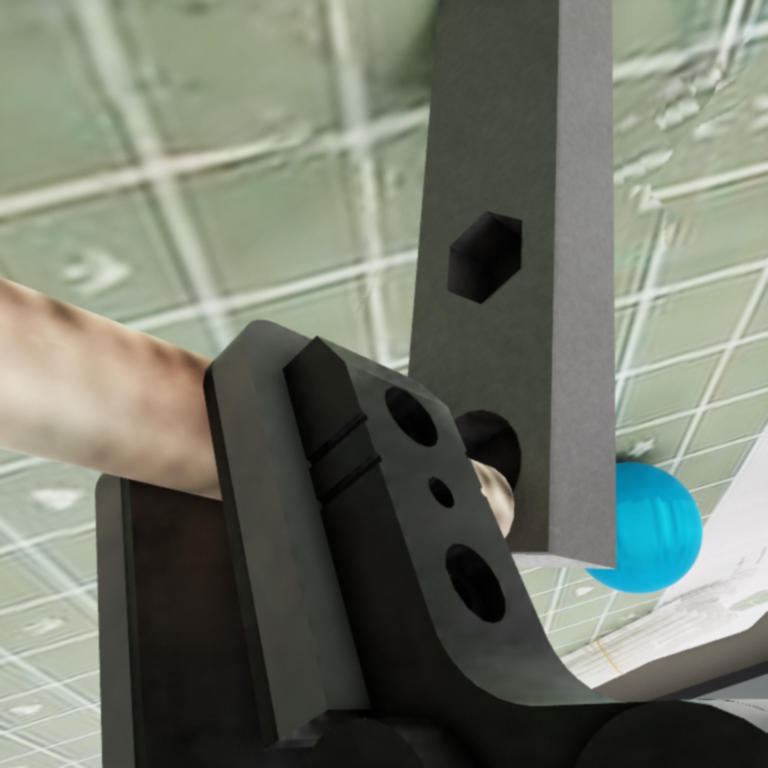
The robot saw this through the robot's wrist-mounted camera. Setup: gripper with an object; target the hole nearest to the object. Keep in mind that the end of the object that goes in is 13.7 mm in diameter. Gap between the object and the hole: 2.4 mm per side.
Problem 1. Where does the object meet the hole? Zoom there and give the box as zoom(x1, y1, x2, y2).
zoom(280, 290, 690, 700)
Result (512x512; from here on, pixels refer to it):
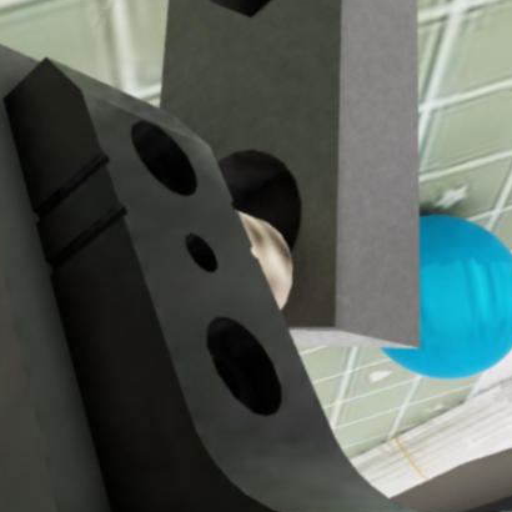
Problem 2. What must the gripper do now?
Move the object 7 mm toward the top of the picture and 8 mm away from the viewer. Then push it straight in.
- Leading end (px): [246, 277]
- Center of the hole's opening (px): [240, 218]
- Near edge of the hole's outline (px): [298, 234]
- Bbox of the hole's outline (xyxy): [186, 149, 300, 290]
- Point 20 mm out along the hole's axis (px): [134, 184]
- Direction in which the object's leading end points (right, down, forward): [0.68, 0.30, 0.67]
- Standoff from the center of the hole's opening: 6 mm
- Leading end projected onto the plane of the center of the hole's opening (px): [276, 285]
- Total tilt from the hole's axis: 2°
